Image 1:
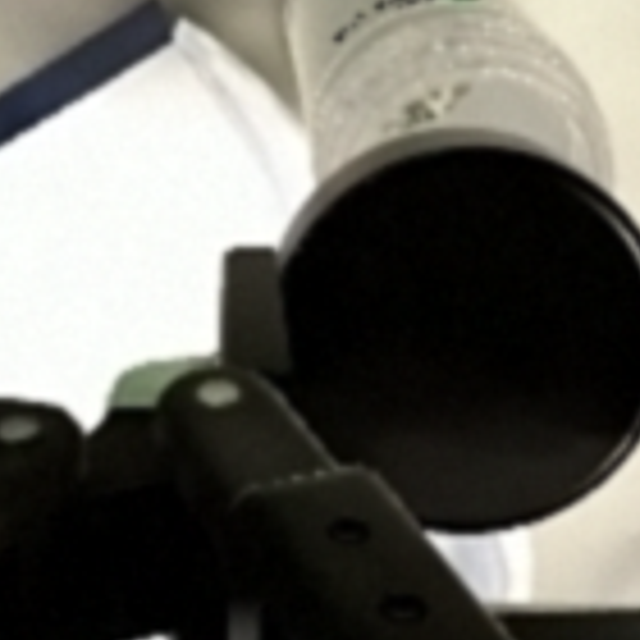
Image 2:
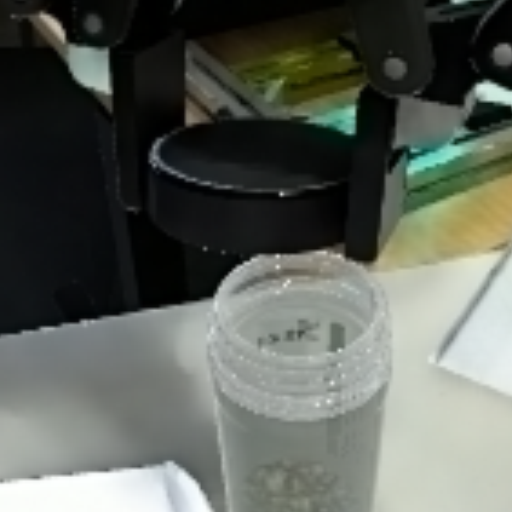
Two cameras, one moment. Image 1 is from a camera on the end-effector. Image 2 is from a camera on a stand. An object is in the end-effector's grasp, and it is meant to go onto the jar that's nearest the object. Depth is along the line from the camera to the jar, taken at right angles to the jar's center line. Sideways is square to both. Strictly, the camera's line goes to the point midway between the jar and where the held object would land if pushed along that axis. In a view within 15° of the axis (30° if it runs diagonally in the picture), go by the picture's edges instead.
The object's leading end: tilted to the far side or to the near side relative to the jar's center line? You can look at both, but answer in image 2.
Near side
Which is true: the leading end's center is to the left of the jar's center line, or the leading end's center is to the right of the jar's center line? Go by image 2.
Left
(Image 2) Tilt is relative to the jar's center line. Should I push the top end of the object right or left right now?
Left
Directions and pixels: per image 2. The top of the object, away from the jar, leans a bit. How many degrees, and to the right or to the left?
3° to the right
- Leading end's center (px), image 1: [454, 312]
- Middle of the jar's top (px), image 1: [477, 197]
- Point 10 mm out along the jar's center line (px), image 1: [490, 227]
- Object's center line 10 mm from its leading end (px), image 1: [467, 339]
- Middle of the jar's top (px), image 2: [300, 300]
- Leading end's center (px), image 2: [260, 205]
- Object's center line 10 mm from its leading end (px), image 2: [262, 163]
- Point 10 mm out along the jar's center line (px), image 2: [300, 268]
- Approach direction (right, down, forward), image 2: [-0.06, 0.76, 0.65]
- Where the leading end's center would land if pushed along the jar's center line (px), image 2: [263, 301]
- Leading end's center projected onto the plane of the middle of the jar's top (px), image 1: [421, 218]
